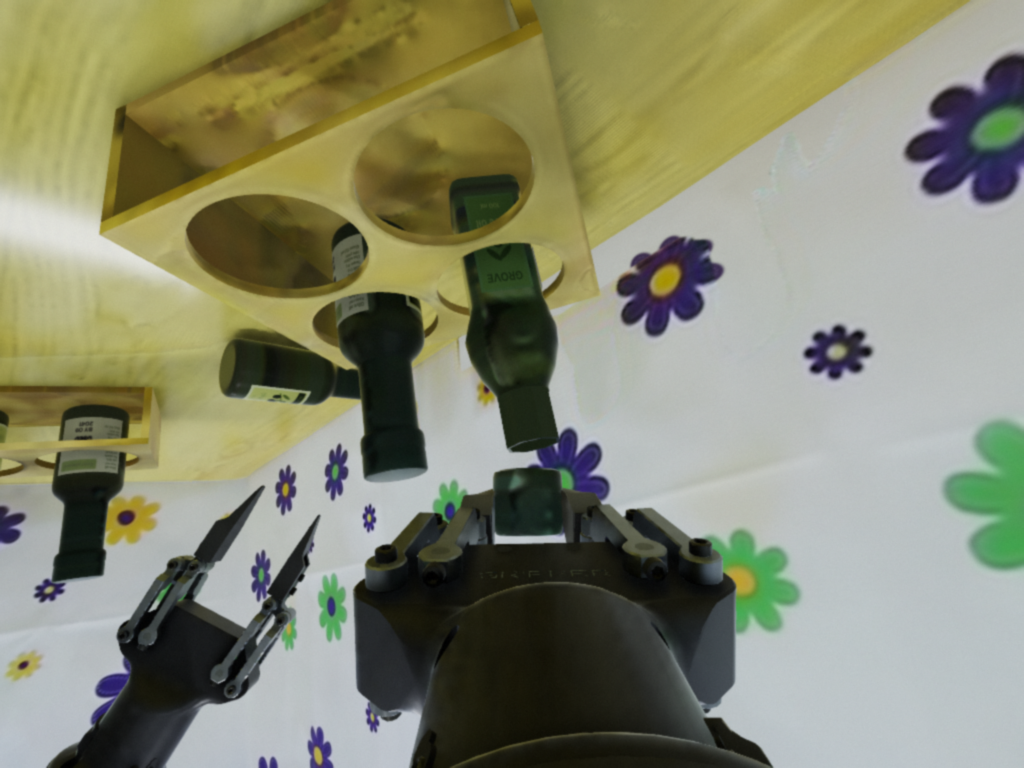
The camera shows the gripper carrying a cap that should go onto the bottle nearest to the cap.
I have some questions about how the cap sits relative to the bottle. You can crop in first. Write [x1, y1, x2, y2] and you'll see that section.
[450, 380, 620, 550]
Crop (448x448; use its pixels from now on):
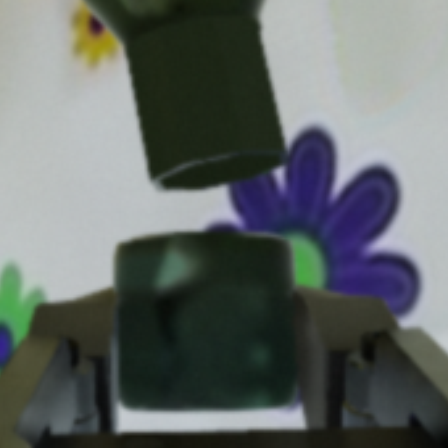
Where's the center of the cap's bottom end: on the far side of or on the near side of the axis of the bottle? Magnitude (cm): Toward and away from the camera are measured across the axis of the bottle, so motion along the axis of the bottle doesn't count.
Can't tell exactly from this view: probably between 0.30 cm to the near side and 0.70 cm to the far side. A closer look or another angle would help.
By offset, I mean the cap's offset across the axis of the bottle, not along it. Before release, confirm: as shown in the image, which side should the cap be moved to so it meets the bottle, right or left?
Right
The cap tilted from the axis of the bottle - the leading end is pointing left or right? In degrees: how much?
10 deg right
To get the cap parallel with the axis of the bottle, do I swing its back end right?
yes
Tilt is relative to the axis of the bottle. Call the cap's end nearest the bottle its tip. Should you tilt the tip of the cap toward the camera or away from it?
away
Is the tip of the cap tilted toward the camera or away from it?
toward
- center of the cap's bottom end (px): [203, 238]
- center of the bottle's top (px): [221, 172]
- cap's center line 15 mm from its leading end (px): [205, 325]
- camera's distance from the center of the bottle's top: 22.5 cm
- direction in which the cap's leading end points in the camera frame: [-0.02, -0.96, 0.27]
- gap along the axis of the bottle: 1.08 cm
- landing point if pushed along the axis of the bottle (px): [191, 178]
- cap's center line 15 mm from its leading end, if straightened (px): [220, 323]
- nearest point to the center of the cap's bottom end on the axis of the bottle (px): [233, 231]
